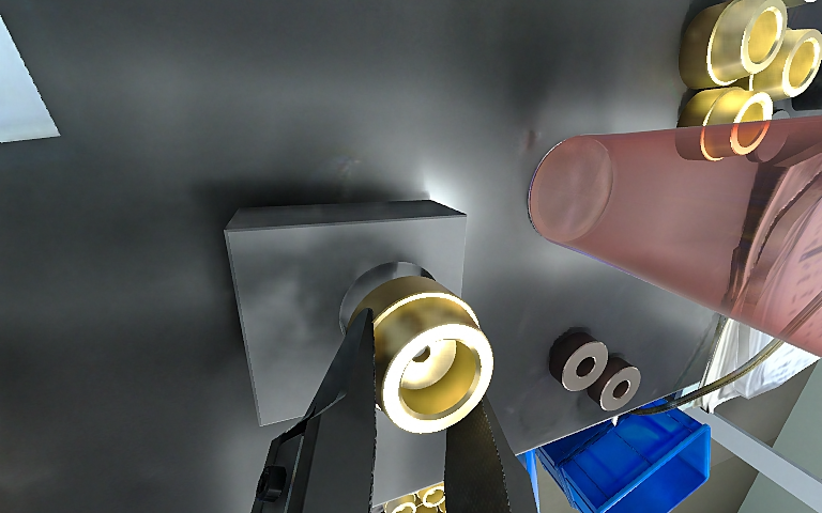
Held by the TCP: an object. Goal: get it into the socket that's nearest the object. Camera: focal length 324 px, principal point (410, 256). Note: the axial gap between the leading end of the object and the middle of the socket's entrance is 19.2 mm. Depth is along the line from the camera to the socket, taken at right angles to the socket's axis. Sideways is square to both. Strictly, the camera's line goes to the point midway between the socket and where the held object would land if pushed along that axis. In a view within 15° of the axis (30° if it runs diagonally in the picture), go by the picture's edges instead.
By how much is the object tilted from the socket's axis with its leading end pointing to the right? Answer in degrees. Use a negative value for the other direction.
-4
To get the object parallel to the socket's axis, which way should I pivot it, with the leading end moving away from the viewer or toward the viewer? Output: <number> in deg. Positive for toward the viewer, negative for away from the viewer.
3
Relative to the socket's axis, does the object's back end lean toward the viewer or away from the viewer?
Toward
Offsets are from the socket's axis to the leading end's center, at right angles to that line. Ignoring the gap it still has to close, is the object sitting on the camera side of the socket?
Yes
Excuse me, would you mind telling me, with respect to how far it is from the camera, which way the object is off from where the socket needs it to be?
Too near the camera
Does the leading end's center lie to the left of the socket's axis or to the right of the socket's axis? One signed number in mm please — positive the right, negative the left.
-0.3
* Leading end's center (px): (404, 332)
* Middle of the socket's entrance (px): (393, 311)
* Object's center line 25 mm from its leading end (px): (438, 375)
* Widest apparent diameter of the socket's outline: 107 px
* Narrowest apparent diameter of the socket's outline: 89 px
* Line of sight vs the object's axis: 35°
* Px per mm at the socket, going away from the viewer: 2.2
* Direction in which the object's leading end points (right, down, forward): [-0.37, -0.25, 0.89]
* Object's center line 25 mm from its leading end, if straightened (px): (435, 382)
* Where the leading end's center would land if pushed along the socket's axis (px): (388, 306)
